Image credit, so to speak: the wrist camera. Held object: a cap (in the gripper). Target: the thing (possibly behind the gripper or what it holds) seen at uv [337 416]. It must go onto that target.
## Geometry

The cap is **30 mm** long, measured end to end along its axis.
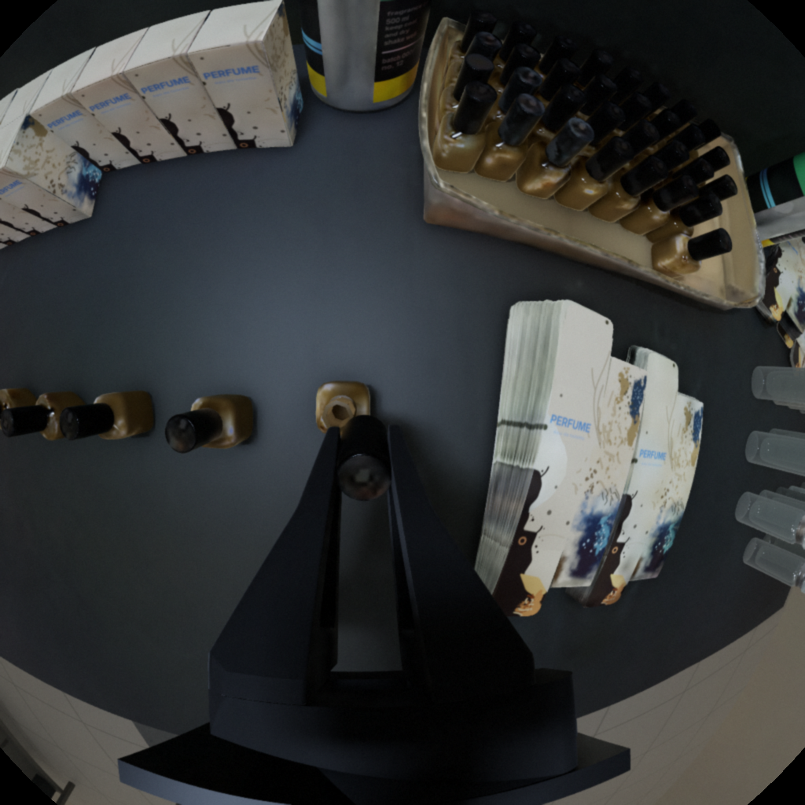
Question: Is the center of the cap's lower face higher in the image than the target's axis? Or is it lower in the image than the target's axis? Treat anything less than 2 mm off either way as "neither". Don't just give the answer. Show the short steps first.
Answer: Leading end at (364, 435), target at (337, 416)
Gap along the axis ≈ 10.7 mm
Pushed straight on, it lands at (364, 430)
Its miss has a component of 14.4 px toward the bottom of the picture
Scale that way ≈ 2.67 px/mm
Offset = 14.4 / 2.67 = 5.4 mm
So: lower
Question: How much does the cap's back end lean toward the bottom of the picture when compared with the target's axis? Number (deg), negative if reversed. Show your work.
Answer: Leading end at (364, 435)
20 mm back along its center line: (364, 462)
If it were straight, that would be at (364, 446)
The difference has a component of 16.4 px toward the bottom of the picture
At about 3.35 px/mm, that's 16.4 / 3.35 = 4.9 mm
Its back end leans asin(4.9 / 20) = 14° that way, so its leading end points toward the top of the picture
So: 14
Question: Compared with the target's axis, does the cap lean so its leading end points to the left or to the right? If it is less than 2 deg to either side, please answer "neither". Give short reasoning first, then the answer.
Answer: Leading end at (364, 435)
20 mm back along its center line: (364, 462)
If it were straight, that would be at (364, 446)
The difference has a component of 0.4 px to the left
At about 3.43 px/mm, that's 0.4 / 3.43 = 0.1 mm
Its back end leans asin(0.1 / 20) = 0° that way
So: neither
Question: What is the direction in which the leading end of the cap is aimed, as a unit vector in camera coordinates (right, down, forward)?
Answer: [-0.09, -0.31, 0.95]
